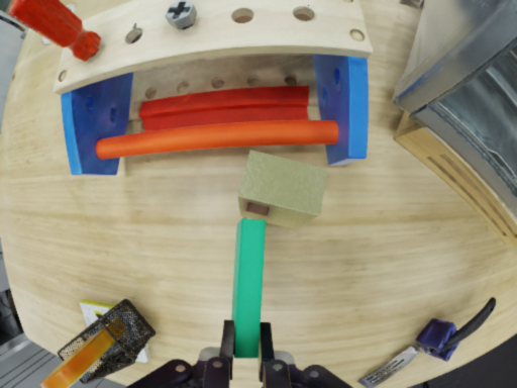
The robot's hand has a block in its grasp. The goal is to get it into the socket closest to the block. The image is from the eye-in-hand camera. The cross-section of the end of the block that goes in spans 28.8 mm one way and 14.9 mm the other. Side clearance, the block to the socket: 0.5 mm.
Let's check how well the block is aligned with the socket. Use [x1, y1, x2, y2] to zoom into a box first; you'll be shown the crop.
[120, 138, 370, 388]
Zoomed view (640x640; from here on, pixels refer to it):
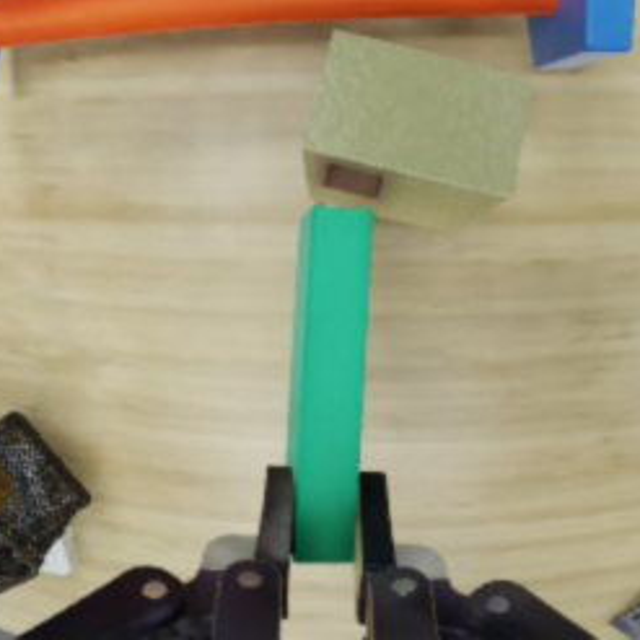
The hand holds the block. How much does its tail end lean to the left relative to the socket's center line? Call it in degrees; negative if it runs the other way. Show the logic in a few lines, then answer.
Leading end at (333, 214)
50 mm back along its center line: (322, 404)
If it were straight, that would be at (287, 399)
The difference has a component of 35.1 px to the right
At about 3.9 px/mm, that's 35.1 / 3.9 = 9.0 mm
Its tail end leans asin(9.0 / 50) = 10° that way, so its leading end points to the left
=> -10
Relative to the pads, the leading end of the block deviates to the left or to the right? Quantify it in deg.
0°
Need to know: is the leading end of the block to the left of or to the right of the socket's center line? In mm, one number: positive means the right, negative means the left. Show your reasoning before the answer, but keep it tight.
Leading end at (333, 214), socket at (351, 181)
Gap along the axis ≈ 10.1 mm
Pushed straight in, it lands at (342, 178)
Its miss has a component of 8.8 px to the left
Scale that way ≈ 3.74 px/mm
Offset = 8.8 / 3.74 = 2.4 mm
=> -2.4
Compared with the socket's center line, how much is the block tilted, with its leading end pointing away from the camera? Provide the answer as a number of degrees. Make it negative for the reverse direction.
-1
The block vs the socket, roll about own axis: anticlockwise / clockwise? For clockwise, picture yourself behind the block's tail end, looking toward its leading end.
Clockwise
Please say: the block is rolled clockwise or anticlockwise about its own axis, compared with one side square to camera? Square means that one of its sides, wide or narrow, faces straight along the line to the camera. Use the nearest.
Clockwise
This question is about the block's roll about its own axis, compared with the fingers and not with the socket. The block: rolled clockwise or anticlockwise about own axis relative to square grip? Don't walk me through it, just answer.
Clockwise
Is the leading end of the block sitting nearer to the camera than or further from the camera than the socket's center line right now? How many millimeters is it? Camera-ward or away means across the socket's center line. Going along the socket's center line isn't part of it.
Unclear from this view: probably between 9.0 mm nearer and 5.0 mm further. I'd look again from closer, or from another side.
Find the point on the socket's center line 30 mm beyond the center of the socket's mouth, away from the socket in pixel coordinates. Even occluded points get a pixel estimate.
(324, 290)
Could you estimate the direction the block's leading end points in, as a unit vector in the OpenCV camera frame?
[0.05, -0.96, 0.26]
